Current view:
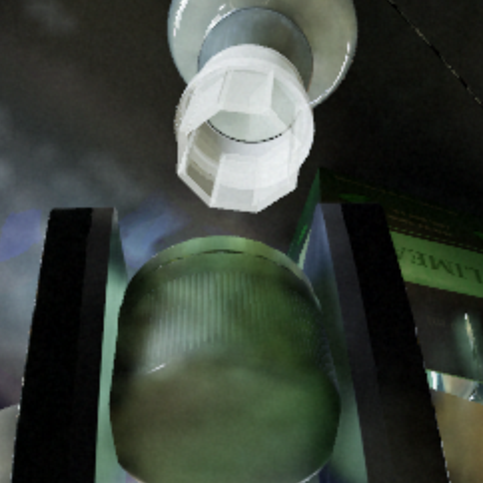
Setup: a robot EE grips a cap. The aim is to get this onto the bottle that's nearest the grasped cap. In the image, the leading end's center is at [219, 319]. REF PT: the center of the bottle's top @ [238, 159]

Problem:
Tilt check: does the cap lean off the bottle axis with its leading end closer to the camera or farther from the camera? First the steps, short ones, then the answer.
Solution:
Leading end at [219, 319]
20 mm back along its center line: [225, 442]
If it were straight, that would be at [197, 451]
The difference has a component of 11.1 px closer to the camera
At about 5.3 px/mm, that's 11.1 / 5.3 = 2.1 mm
Its back end leans asin(2.1 / 20) = 6° that way, so its leading end points farther from the camera
Answer: farther
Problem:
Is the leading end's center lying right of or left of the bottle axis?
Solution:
right
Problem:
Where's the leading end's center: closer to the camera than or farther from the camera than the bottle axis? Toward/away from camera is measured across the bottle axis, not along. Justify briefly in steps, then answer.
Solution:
Leading end at [219, 319], bottle at [238, 159]
Gap along the axis ≈ 29.4 mm
Pushed straight on, it lands at [239, 193]
Its miss has a component of 33.6 px farther from the camera
Scale that way ≈ 5.31 px/mm
Offset = 33.6 / 5.31 = 6.3 mm
Answer: farther
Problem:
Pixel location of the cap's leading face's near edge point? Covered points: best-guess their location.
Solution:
[232, 235]
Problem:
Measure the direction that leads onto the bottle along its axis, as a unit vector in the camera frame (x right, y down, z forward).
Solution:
[0.10, -0.61, 0.78]
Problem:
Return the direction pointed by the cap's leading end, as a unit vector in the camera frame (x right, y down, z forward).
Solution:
[-0.05, -0.55, 0.84]
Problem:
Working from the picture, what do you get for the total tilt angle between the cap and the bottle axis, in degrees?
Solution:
10°
